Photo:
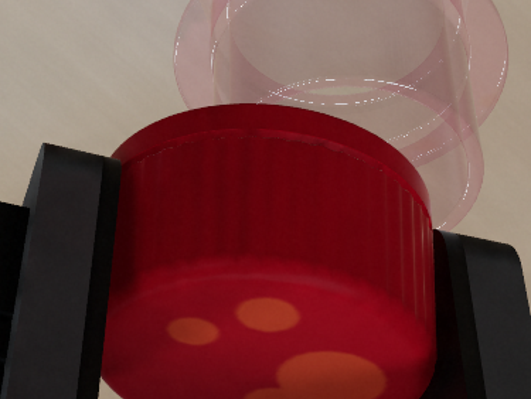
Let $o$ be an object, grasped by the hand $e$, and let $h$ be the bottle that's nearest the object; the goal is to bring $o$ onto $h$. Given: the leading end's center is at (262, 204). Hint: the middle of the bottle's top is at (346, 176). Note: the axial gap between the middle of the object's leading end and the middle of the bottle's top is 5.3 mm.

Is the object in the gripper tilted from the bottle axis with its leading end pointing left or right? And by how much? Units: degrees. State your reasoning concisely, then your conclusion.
Leading end at (262, 204)
10 mm back along its center line: (258, 305)
If it were straight, that would be at (261, 296)
The difference has a component of 3.8 px left
At about 11.96 px/mm, that's 3.8 / 11.96 = 0.3 mm
Its rear end leans asin(0.3 / 10) = 2° that way, so its leading end points right
Answer: 2 degrees right
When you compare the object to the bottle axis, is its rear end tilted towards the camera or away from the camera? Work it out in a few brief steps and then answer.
If it were straight, the object would be seen about 49° from end-on
It's seen about 56° from end-on
Its rear end leans 56 - 49 = 7° away from the camera, so its leading end points towards the camera
Answer: Away
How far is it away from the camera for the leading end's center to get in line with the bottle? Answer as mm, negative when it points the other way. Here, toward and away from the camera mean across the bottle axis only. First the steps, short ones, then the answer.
Leading end at (262, 204), bottle at (346, 176)
Gap along the axis ≈ 5.3 mm
Pushed straight on, it lands at (263, 160)
Its miss has a component of 15.2 px towards the camera
Scale that way ≈ 7.54 px/mm
Offset = 15.2 / 7.54 = 2.0 mm
Answer: 2.0
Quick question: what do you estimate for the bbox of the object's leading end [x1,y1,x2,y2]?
[98, 101, 430, 294]
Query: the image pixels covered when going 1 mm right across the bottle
11.0
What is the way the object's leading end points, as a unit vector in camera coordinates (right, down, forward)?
[0.11, -0.67, 0.73]
